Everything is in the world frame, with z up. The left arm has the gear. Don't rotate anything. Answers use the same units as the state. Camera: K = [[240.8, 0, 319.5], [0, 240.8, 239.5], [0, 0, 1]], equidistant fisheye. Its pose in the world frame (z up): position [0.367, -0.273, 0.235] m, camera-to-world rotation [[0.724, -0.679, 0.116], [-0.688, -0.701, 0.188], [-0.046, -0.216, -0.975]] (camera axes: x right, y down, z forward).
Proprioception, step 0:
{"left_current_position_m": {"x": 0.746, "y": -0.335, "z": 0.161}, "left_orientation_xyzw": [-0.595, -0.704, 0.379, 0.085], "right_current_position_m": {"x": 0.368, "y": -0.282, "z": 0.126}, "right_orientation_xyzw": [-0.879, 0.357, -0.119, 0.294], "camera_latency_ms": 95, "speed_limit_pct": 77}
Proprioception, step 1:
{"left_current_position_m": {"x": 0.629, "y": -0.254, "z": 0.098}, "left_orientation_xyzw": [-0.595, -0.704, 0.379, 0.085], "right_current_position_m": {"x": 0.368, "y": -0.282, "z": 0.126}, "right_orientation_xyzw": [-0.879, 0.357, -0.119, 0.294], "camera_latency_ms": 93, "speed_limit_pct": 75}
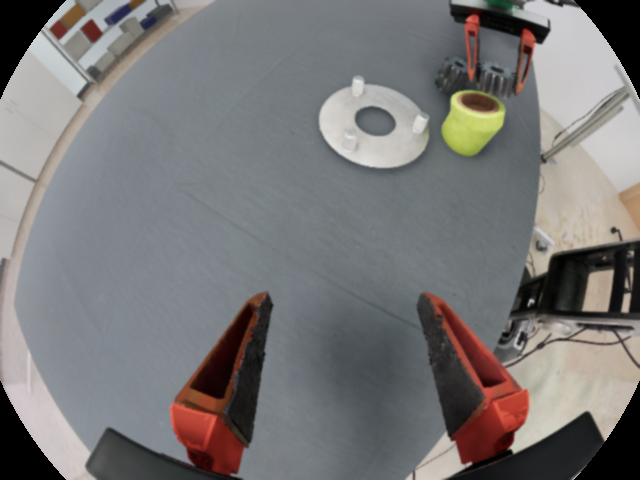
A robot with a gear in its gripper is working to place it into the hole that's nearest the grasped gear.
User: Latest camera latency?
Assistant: 93 ms
